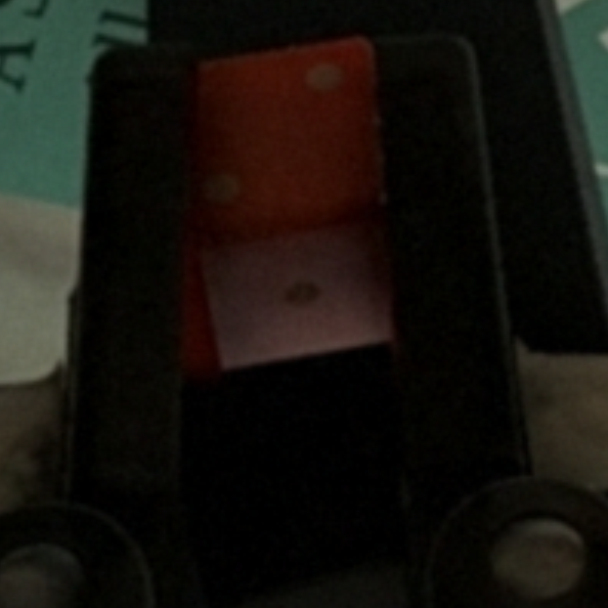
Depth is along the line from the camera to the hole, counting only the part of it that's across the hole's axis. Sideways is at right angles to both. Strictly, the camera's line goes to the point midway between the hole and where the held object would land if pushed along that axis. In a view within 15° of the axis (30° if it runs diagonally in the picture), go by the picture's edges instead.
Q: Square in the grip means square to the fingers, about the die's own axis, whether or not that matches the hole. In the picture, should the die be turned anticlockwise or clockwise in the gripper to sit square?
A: clockwise
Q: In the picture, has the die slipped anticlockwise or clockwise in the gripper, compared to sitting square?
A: anticlockwise
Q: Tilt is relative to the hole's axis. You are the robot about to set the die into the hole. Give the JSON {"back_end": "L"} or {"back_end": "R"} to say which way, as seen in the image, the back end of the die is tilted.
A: {"back_end": "R"}
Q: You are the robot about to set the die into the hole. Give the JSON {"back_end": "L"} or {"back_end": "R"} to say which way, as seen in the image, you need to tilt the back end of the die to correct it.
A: {"back_end": "L"}
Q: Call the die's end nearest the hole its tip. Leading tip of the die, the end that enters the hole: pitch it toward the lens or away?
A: Toward the lens
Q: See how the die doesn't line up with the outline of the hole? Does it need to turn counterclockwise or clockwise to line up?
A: clockwise
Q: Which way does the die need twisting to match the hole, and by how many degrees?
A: Clockwise, 4°
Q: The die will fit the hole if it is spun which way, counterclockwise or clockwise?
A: clockwise
